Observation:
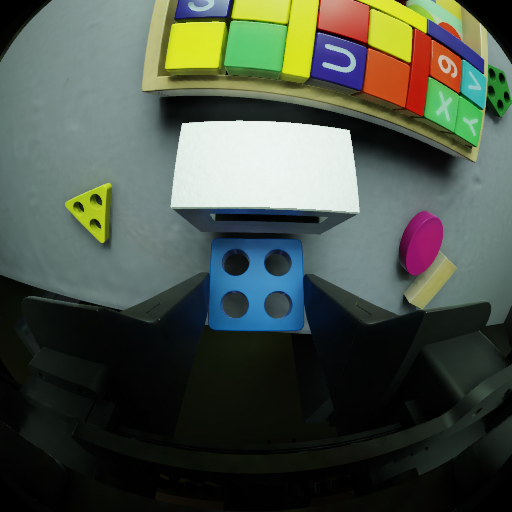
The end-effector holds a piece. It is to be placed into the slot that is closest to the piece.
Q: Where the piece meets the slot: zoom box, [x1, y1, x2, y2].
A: [180, 170, 380, 370]
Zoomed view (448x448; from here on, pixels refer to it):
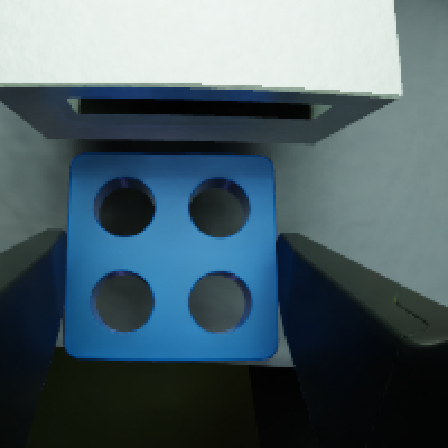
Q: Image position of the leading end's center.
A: (172,158)
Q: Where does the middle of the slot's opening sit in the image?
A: (199,108)
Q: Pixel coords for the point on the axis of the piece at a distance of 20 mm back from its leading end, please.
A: (171,247)
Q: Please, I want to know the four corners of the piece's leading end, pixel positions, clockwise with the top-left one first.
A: (73,151), (271,154), (263,165), (79,163)
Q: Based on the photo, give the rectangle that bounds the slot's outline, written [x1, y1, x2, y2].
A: [65, 98, 333, 120]
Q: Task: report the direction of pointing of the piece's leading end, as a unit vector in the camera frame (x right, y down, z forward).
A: [0.01, -0.97, 0.24]
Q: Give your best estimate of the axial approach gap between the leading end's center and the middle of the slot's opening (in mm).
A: 7.6
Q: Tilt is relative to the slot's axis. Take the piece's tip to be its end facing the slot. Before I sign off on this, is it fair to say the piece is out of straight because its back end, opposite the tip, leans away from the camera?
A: No
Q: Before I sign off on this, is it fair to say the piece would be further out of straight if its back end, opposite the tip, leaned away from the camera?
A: No
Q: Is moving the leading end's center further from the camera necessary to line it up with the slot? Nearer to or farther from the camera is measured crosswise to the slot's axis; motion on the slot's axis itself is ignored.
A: No
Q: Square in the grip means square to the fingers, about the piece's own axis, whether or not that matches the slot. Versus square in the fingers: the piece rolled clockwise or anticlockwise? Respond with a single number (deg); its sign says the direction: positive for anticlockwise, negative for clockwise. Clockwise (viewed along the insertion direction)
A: 0
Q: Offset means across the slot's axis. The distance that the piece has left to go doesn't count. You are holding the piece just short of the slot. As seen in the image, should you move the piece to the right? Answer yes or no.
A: Yes
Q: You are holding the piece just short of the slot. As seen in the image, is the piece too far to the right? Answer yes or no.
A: No
